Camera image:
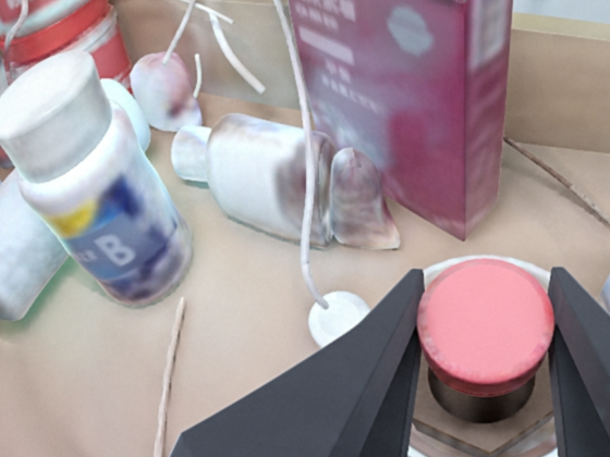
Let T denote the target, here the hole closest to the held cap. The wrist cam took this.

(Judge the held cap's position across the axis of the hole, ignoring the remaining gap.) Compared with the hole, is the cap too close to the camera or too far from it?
Too close
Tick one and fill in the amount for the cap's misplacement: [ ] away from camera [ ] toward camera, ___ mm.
Toward camera, 2 mm
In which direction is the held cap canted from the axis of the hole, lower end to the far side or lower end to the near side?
far side
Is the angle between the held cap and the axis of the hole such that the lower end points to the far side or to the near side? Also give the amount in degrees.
6° to the far side
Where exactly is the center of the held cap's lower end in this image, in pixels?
(484, 337)
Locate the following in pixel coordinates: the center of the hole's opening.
(481, 373)
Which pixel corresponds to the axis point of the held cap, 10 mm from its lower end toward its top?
(485, 326)
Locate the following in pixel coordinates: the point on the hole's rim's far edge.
(484, 327)
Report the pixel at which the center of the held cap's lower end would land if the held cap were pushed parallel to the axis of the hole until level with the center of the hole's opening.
(481, 378)
